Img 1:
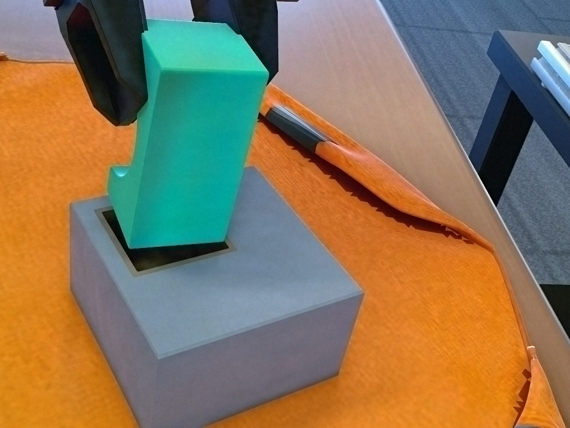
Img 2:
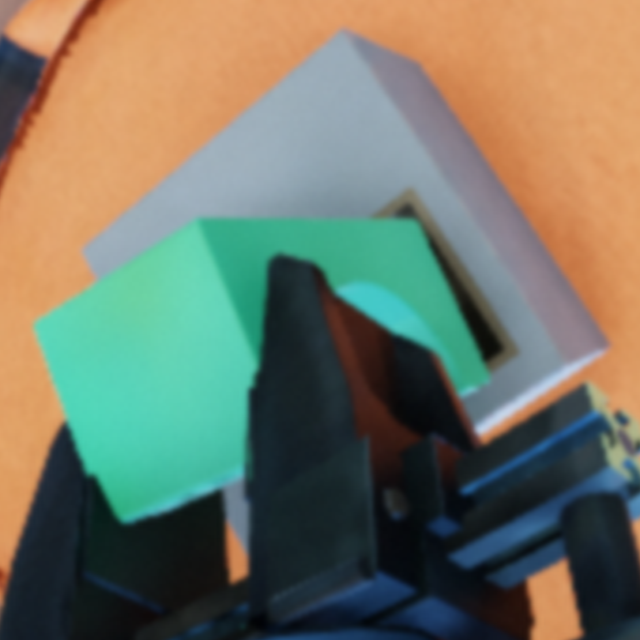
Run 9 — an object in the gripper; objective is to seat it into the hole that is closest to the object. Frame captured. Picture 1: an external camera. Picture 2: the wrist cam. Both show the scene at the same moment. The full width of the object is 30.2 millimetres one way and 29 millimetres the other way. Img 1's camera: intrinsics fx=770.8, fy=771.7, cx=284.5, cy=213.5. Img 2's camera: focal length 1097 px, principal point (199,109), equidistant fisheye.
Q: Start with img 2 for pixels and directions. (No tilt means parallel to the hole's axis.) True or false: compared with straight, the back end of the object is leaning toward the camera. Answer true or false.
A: false

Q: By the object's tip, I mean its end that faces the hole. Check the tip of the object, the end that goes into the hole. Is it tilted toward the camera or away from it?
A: Toward the camera

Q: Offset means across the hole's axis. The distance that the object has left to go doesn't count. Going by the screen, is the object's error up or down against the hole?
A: The error is down on the screen.

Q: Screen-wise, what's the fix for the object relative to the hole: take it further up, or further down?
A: Take it further up on the screen.

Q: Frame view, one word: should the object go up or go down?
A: up

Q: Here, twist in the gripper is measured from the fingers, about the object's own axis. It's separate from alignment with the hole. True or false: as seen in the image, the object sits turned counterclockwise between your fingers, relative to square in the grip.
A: False

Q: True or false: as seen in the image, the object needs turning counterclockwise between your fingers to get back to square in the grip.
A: True

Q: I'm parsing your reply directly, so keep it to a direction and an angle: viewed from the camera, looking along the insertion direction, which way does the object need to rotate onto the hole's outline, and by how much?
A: counterclockwise 8°
